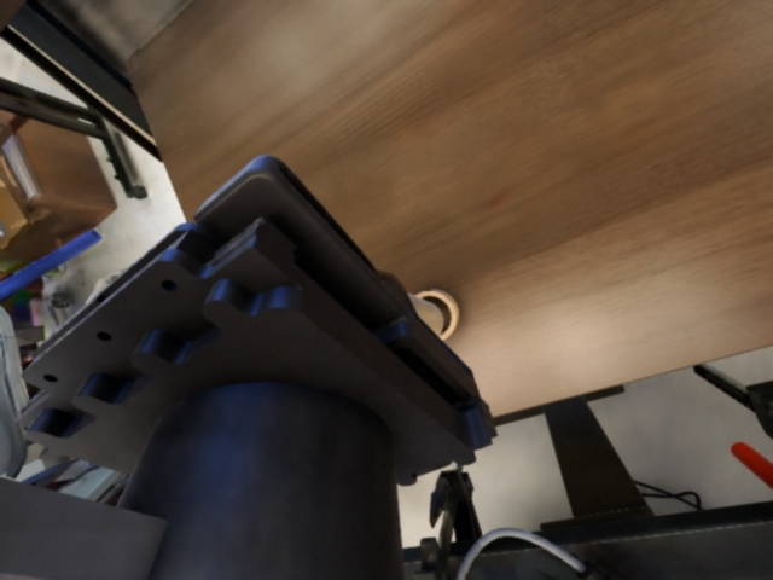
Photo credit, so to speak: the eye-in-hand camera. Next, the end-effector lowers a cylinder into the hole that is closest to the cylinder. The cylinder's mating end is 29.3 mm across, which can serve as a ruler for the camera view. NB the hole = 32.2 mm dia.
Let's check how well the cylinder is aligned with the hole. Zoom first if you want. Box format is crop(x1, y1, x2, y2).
crop(360, 260, 490, 390)
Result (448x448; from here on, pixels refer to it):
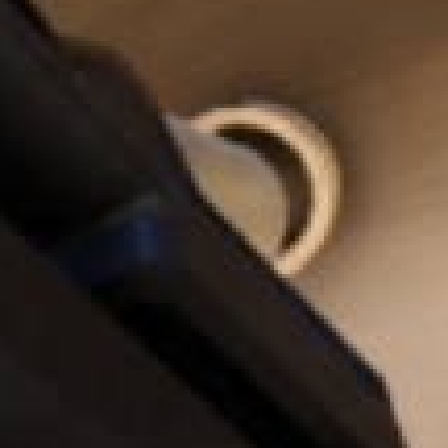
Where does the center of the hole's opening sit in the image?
[241, 196]
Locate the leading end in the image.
[220, 214]
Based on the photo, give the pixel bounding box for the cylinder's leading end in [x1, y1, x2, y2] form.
[156, 144, 289, 285]
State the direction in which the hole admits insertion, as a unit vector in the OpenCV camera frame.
[0.32, -0.09, 0.94]
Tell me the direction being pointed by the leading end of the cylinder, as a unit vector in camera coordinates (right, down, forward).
[0.44, 0.17, 0.88]
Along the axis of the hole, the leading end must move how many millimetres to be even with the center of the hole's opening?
Unclear at this size: about 8 to 36 mm. A closer look would settle it.
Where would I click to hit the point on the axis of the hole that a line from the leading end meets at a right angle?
[220, 214]
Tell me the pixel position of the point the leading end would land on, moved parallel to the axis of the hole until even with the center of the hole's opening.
[241, 197]
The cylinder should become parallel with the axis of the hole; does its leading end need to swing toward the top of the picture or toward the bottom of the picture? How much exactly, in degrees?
Can't tell exactly from this view: somewhere between 31° up and 2° up. I'd look again from closer, or from another side.
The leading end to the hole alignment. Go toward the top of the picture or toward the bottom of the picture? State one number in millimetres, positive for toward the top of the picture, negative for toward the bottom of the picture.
0.1
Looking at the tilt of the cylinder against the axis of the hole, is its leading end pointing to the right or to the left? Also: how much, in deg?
Can't tell exactly from this view: probably between 9° left and 20° right. A closer look or another angle would help.
